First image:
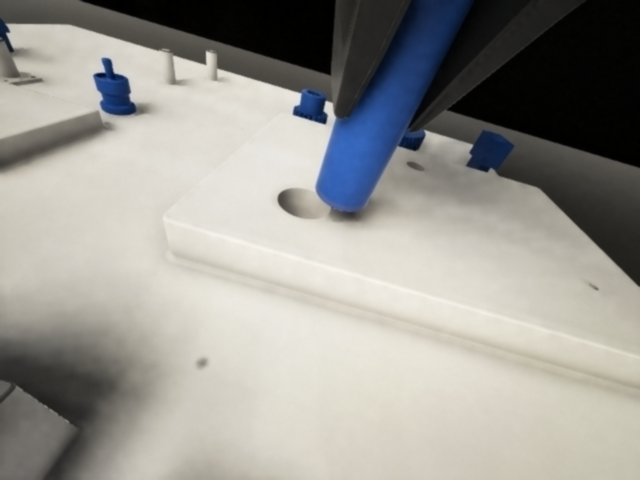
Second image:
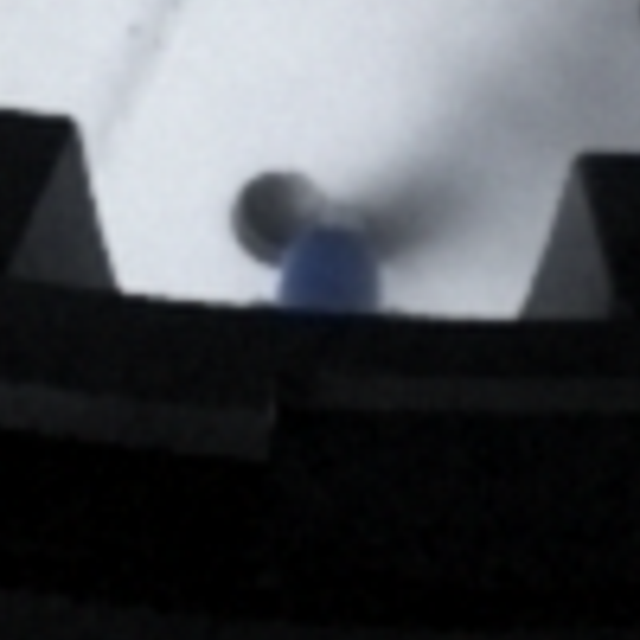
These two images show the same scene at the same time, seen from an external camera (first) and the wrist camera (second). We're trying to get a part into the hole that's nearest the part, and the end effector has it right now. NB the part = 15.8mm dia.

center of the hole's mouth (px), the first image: (304, 202)
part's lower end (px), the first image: (341, 193)
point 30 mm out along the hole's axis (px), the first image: (327, 99)
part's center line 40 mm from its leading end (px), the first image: (412, 20)
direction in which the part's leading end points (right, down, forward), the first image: [-0.25, 0.63, 0.74]
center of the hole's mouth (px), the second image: (283, 220)
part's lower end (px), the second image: (331, 270)
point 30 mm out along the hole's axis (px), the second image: (268, 267)
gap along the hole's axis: 7.9 mm
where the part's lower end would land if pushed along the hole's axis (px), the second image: (332, 257)
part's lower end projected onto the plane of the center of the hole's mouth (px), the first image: (334, 215)

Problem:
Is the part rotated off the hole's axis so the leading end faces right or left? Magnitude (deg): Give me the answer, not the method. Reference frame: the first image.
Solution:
left, 3°

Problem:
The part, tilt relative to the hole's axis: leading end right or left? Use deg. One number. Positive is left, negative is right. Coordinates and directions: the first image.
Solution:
3

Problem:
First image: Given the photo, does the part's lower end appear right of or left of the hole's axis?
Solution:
right

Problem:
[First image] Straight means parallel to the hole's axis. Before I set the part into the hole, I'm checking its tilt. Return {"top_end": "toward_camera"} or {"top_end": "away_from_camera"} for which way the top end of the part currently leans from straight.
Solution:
{"top_end": "toward_camera"}

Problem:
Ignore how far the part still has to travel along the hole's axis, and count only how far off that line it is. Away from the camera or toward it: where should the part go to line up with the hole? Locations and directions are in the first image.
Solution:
Away from it

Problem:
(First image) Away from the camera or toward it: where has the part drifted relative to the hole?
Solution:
Toward it

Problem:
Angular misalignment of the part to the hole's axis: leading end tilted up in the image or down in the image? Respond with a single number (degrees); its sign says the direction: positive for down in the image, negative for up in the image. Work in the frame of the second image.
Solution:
-8

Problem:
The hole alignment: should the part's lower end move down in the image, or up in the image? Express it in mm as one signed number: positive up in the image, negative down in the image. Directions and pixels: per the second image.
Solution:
6.4

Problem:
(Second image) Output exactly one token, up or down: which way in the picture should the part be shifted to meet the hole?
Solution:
up
